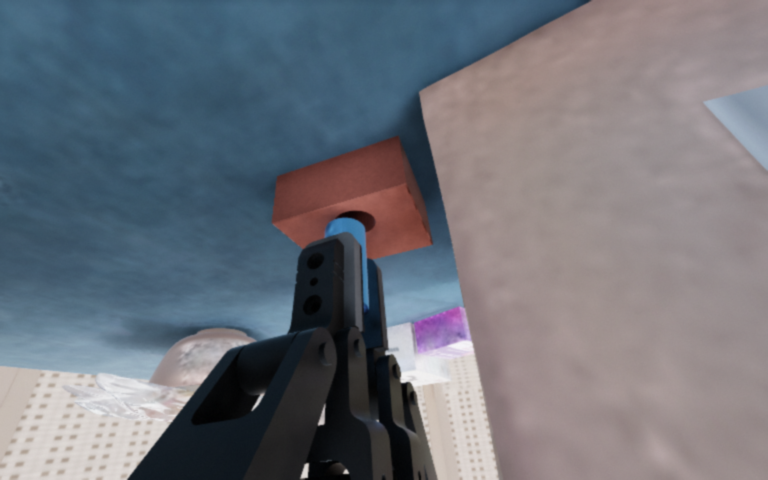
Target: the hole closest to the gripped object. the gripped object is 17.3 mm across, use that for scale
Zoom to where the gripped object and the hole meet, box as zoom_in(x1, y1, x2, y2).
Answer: zoom_in(290, 170, 420, 300)
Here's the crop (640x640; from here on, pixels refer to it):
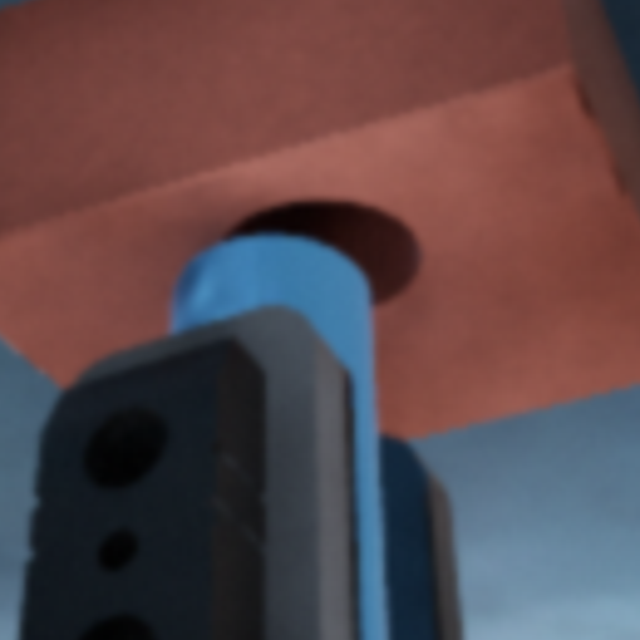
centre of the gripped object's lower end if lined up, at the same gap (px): (320, 295)
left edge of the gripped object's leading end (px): (172, 298)
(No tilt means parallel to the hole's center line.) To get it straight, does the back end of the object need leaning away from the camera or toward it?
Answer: Away from the camera
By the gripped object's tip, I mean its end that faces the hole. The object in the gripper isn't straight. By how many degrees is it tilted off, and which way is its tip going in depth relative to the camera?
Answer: 5.1°, tip away from the camera
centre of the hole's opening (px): (319, 262)
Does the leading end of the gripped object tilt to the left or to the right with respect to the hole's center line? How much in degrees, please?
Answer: right, 1.1°
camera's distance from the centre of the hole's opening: 14.1 cm
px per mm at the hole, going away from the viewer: 6.4
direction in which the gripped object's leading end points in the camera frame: [-0.07, -0.80, 0.60]
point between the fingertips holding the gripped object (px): (265, 497)
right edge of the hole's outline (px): (421, 258)
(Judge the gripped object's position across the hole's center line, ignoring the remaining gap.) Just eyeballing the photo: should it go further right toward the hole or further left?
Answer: It should go further right.
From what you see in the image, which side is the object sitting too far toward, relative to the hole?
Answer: The left
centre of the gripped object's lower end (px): (272, 296)
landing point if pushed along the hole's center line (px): (271, 263)
